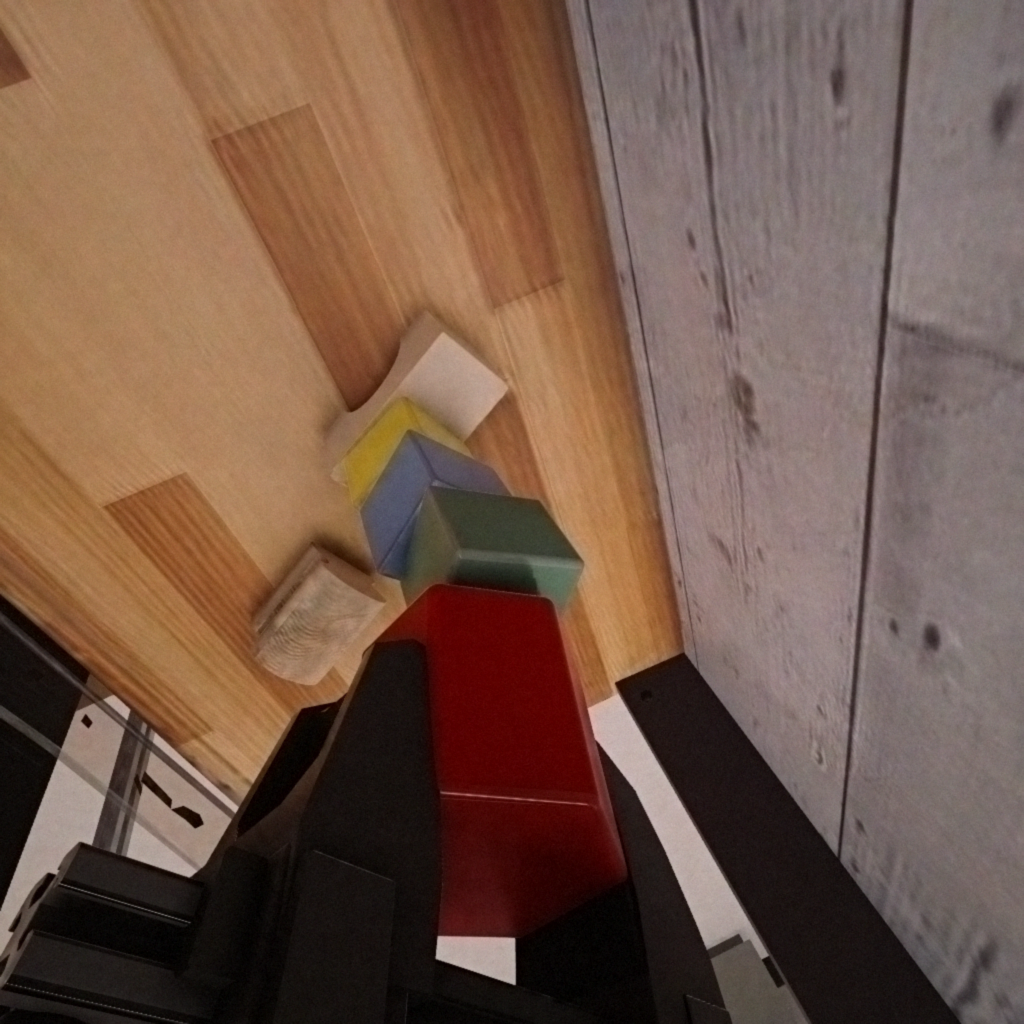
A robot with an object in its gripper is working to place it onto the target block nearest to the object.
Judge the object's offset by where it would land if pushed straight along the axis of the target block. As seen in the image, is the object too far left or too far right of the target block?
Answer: Too far left

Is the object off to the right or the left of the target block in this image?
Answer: The left

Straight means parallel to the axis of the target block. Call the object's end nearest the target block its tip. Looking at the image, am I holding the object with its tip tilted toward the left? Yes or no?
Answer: No

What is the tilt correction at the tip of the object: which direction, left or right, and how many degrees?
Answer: Left, 12°
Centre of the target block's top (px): [504, 615]
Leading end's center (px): [474, 662]
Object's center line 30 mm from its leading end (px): [479, 809]
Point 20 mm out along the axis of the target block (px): [535, 685]
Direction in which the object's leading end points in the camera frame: [-0.07, -0.54, 0.84]
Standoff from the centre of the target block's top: 10.3 mm
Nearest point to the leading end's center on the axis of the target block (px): [519, 649]
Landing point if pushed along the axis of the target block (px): [462, 626]
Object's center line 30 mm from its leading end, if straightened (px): [521, 801]
